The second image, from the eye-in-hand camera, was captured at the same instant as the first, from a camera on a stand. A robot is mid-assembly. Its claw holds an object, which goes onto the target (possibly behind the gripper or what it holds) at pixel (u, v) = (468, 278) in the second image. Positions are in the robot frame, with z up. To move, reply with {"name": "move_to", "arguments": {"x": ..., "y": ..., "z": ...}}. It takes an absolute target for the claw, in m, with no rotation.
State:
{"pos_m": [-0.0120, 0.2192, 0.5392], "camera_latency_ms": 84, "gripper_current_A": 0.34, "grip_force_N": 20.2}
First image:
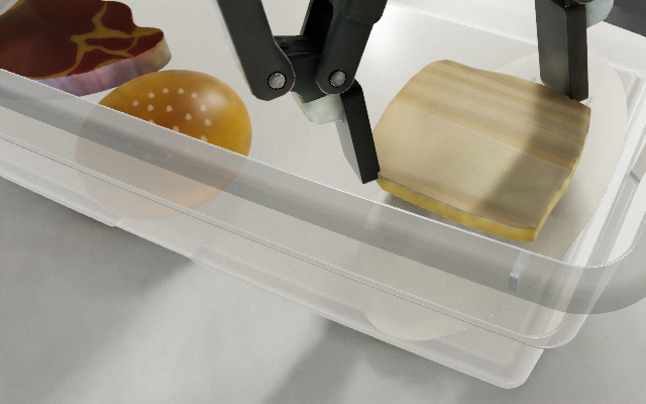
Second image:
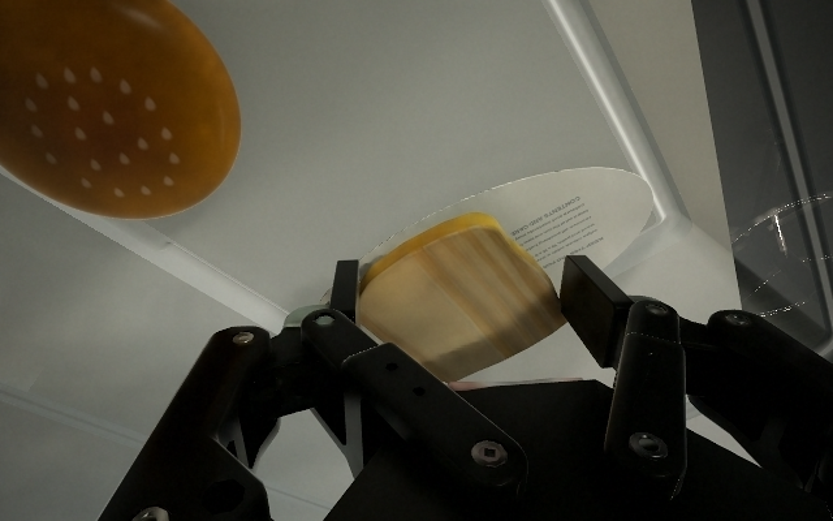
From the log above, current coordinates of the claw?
[-0.0120, 0.2192, 0.5392]
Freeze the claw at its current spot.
{"name": "move_to", "arguments": {"x": -0.0120, "y": 0.2192, "z": 0.5392}}
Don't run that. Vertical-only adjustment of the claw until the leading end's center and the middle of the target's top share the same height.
{"name": "move_to", "arguments": {"x": -0.0120, "y": 0.2192, "z": 0.5242}}
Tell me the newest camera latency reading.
84 ms
